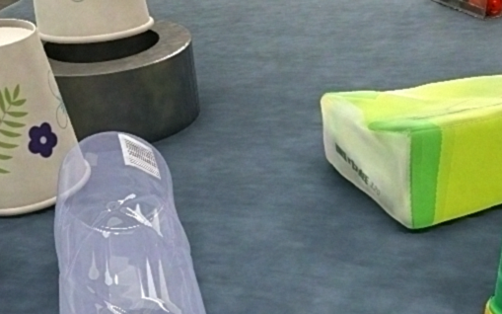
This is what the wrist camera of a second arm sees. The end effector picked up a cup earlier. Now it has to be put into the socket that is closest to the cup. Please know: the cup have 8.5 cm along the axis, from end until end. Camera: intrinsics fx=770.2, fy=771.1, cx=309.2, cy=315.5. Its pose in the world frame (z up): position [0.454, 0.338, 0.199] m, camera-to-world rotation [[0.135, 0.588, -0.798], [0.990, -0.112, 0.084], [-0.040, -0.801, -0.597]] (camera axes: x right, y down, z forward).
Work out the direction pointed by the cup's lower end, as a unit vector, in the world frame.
[0.07, 0.00, -1.00]
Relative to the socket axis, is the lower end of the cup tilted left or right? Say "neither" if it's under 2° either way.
neither
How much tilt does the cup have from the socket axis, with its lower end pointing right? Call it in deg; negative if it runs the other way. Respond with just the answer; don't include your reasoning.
-1
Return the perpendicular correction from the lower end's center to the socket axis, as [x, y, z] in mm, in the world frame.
[-3.8, 1.4, 0.0]
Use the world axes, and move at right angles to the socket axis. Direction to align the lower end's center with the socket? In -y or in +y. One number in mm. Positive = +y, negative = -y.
1.4
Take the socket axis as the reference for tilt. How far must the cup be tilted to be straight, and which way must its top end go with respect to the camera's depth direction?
4 degrees, top end toward the camera
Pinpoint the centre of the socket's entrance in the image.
x=99, y=43
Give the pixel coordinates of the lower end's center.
x=93, y=30
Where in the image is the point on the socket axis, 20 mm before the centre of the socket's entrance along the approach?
x=92, y=11
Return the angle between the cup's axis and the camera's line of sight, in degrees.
79°
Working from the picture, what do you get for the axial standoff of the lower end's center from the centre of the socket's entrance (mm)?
9.4 mm
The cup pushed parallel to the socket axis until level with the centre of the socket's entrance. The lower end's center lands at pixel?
x=96, y=45
